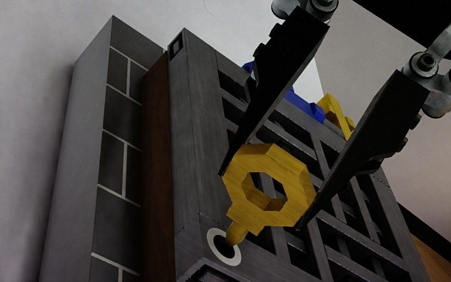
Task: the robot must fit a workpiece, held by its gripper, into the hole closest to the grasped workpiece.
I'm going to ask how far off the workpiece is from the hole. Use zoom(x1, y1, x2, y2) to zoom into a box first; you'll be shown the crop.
zoom(160, 142, 300, 282)
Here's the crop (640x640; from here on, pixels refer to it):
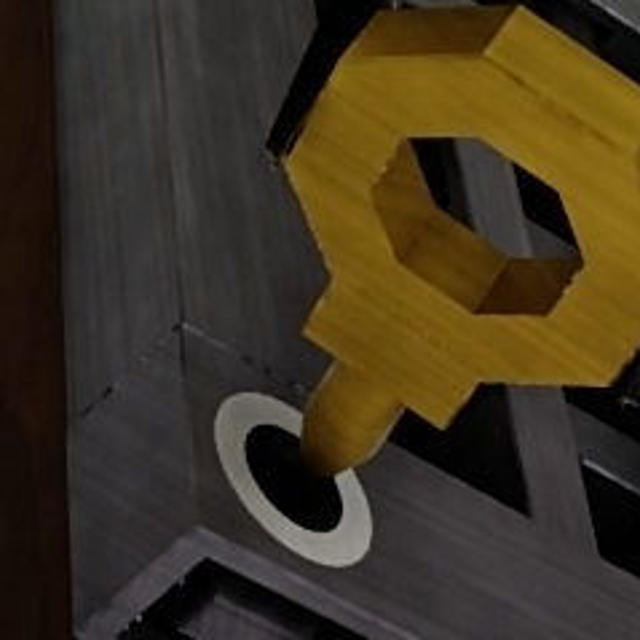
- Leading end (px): (322, 455)
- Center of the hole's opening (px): (294, 477)
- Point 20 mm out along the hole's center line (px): (479, 315)
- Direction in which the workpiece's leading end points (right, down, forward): [-0.34, 0.62, 0.71]
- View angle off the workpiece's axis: 37.4 degrees
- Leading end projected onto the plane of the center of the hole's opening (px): (296, 479)

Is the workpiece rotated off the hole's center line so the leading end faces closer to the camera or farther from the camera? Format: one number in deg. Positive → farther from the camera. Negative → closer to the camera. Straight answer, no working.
23.0

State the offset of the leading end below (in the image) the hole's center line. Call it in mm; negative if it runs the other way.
0.2

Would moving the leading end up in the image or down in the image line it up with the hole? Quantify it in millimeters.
Up, 0.2 mm
